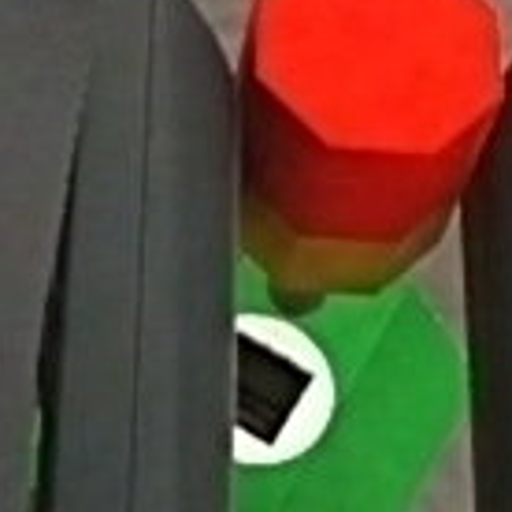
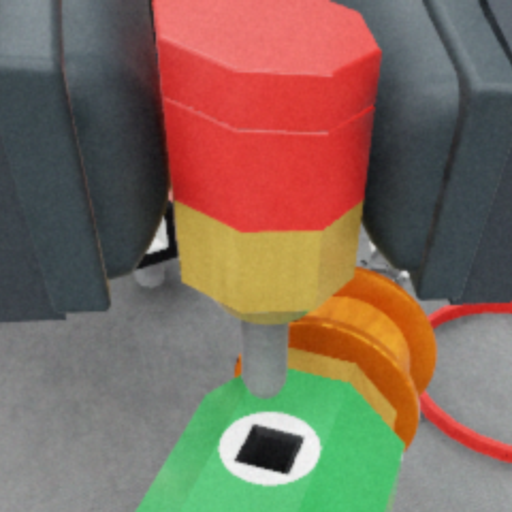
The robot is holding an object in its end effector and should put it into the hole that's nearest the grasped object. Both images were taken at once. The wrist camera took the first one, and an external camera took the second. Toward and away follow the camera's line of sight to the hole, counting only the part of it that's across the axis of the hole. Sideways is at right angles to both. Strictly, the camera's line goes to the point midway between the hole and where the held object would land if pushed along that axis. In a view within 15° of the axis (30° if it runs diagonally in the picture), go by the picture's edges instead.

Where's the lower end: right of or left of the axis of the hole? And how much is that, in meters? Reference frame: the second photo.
Left, 0.001 m
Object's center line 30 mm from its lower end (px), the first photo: (360, 98)
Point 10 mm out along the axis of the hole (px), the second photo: (269, 389)
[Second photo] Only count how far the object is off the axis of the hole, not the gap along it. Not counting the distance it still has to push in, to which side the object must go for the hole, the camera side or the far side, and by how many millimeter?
To the far side, 3 mm.
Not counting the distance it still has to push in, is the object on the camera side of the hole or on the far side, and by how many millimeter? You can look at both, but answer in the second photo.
On the camera side, 3 mm.
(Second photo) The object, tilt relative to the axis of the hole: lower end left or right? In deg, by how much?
Left, 1.4 deg
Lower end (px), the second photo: (264, 389)
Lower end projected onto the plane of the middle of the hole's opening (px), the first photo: (267, 360)
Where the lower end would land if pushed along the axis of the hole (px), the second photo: (265, 462)
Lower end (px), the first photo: (293, 297)
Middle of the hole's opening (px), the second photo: (270, 447)
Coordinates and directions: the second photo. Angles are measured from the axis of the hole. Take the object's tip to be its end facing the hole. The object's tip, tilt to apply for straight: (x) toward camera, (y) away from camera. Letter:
x
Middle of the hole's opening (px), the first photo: (255, 388)
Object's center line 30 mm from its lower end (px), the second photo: (266, 119)
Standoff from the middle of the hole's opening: 0.012 m
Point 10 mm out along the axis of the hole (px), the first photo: (275, 340)
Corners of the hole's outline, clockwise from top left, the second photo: (254, 424), (302, 436), (286, 471), (236, 458)
